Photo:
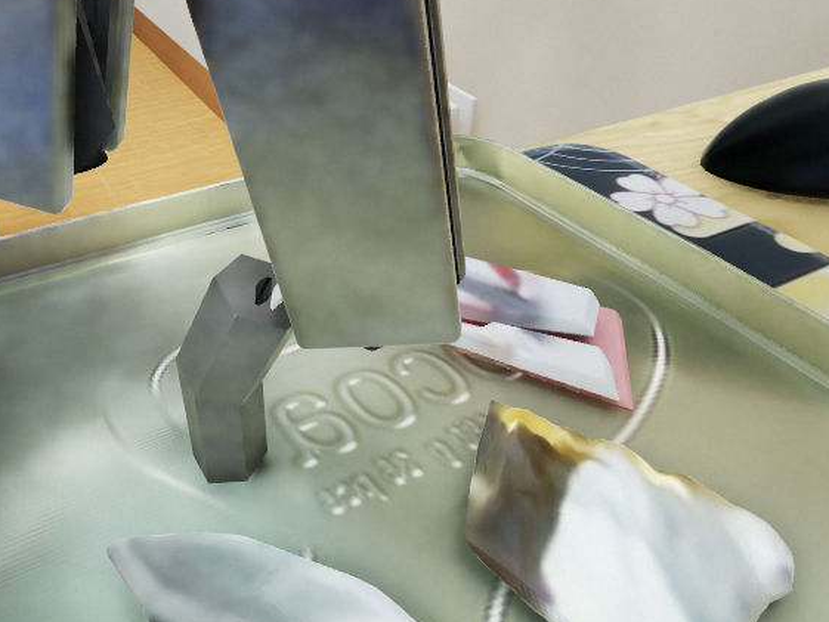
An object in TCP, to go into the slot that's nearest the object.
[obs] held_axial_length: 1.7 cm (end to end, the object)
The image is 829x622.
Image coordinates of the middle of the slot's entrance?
[263, 290]
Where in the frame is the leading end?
[274, 298]
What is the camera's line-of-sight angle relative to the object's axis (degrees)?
45°
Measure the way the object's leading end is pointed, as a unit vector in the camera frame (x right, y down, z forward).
[-0.51, 0.47, 0.72]
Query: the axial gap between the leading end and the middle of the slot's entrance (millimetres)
1 mm
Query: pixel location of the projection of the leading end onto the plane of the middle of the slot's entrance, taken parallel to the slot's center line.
[272, 300]
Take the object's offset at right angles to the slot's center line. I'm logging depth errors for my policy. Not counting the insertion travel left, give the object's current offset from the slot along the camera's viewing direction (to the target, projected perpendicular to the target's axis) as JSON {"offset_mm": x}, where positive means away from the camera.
{"offset_mm": -1}
